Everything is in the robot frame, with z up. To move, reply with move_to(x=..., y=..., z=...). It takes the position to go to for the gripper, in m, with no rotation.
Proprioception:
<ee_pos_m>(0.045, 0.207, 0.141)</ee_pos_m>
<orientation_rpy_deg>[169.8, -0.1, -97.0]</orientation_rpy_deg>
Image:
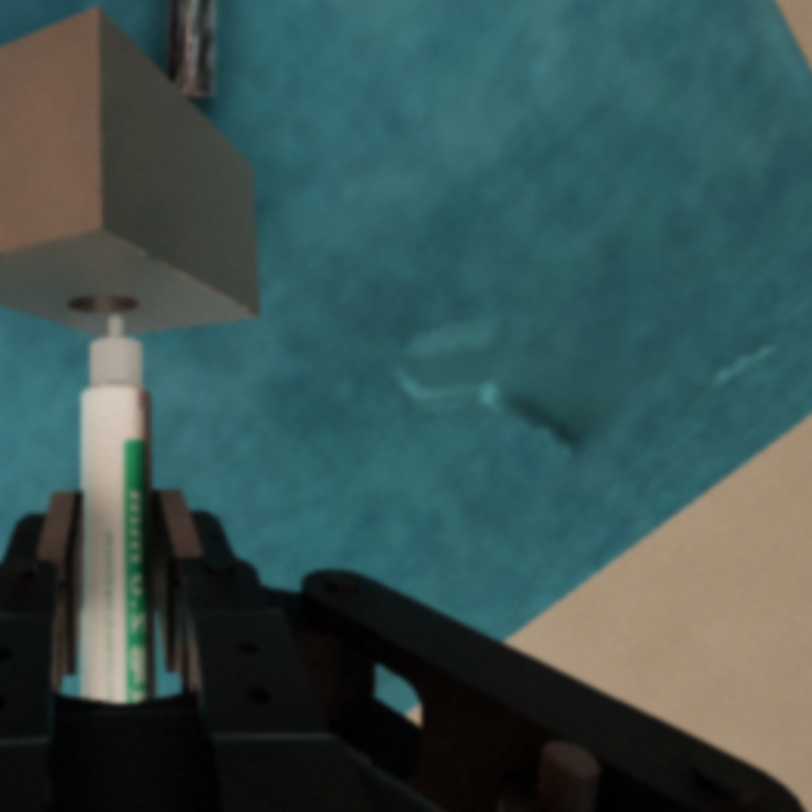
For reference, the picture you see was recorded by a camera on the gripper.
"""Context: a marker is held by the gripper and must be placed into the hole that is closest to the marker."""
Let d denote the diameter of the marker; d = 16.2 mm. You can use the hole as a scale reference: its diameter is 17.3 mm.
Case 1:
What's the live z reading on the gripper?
0.141
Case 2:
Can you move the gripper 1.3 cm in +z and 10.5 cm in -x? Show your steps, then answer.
Now at (0.045, 0.207, 0.141)
Move by (-0.105, 0.000, 0.013)
x: 0.045 - 0.105 = -0.060
y: 0.207 + 0.000 = 0.207
z: 0.141 + 0.013 = 0.154
Final answer: move_to(x=-0.060, y=0.207, z=0.154)
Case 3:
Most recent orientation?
[169.8, -0.1, -97.0]
